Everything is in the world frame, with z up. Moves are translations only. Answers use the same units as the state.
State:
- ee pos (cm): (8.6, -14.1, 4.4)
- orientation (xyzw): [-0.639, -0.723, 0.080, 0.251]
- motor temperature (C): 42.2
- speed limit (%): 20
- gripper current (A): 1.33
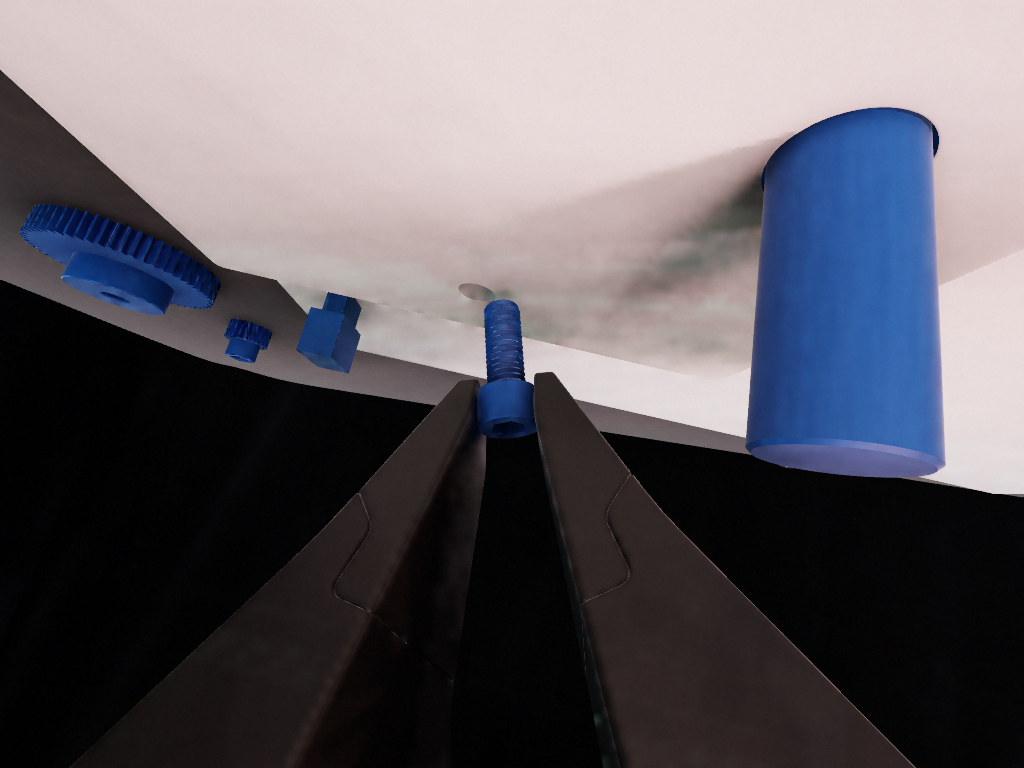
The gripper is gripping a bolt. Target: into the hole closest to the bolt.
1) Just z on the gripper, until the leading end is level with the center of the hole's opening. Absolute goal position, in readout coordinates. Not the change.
(8.6, -14.1, 3.8)
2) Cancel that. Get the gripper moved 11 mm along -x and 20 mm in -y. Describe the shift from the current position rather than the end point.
(-1.1, -2.0, 0.0)
